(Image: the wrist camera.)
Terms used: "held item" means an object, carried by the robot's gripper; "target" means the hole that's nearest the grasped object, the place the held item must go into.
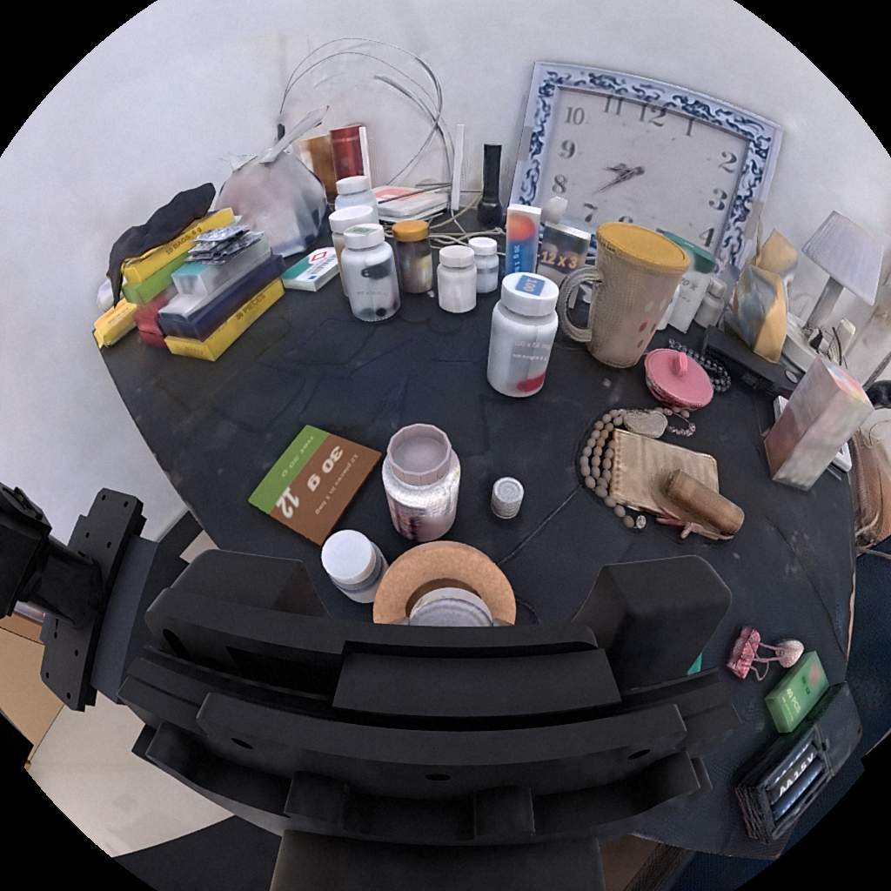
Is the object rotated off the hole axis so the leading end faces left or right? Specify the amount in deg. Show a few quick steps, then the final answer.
Leading end at (450, 623)
10 mm back along its center line: (450, 633)
If it were straight, that would be at (452, 631)
The difference has a component of 2.4 px left
At about 2.36 px/mm, that's 2.4 / 2.36 = 1.0 mm
Its rear end leans asin(1.0 / 10) = 6° that way, so its leading end points right
Answer: 6 degrees right

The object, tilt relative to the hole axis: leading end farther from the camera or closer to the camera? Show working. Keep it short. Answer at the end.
If it were straight, the object would be seen about 22° from end-on
It's seen about 27° from end-on
Its rear end leans 27 - 22 = 5° farther from the camera, so its leading end points closer to the camera
Answer: closer
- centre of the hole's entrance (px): (445, 616)
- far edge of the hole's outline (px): (451, 651)
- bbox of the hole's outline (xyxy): [404, 578, 485, 651]
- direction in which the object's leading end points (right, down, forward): [0.03, 0.01, 1.00]
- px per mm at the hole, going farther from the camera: 1.9
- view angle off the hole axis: 21 degrees
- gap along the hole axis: 8.7 mm
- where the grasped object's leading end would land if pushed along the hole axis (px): (449, 616)
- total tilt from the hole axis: 7 degrees
